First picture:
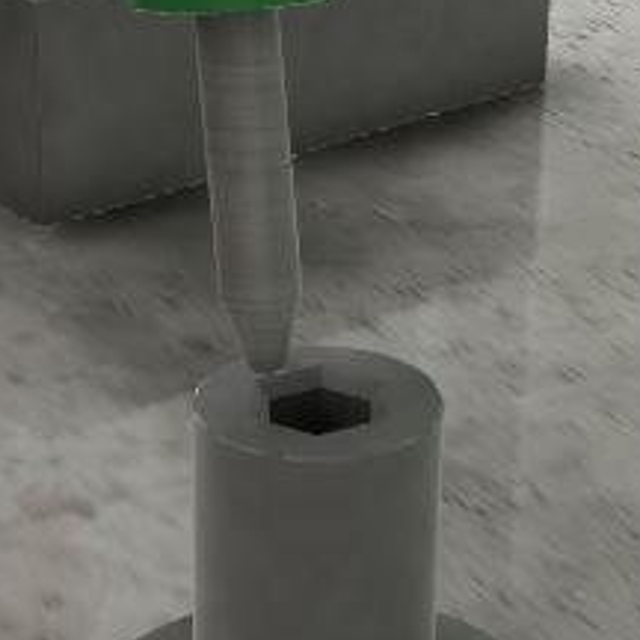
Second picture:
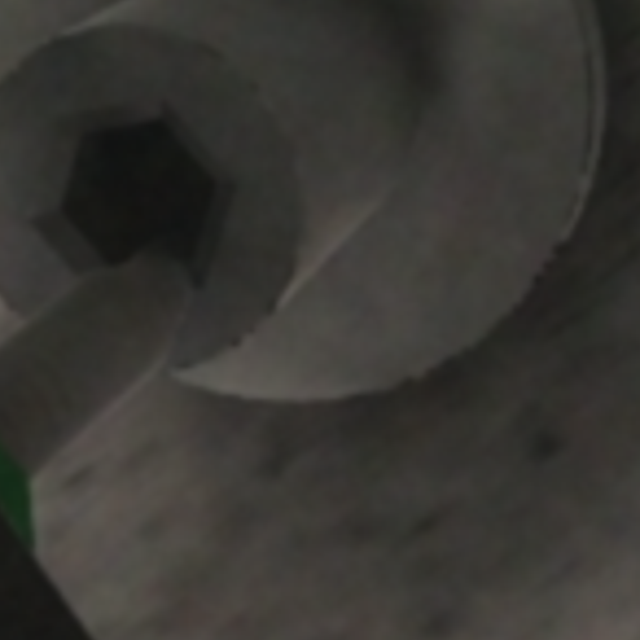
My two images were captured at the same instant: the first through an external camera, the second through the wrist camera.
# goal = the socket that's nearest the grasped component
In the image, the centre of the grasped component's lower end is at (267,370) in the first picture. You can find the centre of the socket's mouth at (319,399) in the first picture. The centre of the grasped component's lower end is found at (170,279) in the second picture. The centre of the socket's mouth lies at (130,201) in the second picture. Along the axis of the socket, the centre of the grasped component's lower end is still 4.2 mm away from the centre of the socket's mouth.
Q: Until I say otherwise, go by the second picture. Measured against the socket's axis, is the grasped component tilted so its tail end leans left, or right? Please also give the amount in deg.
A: 9° left

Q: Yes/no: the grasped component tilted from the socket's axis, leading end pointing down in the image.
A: no

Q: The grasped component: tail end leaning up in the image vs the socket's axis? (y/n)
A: no

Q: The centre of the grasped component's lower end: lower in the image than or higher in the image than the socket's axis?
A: lower

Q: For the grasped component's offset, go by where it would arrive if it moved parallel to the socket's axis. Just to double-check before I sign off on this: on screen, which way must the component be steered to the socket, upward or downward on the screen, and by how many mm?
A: Upward, 4 mm
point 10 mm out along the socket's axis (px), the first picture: (321,296)
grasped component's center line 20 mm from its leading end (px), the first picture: (247,142)
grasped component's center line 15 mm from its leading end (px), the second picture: (53,378)
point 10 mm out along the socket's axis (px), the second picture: (80,239)
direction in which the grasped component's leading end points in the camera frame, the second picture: [0.48, -0.35, 0.80]
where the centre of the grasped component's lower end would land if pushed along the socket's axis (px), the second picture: (189,262)
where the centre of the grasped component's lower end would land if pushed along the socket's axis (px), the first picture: (267,413)
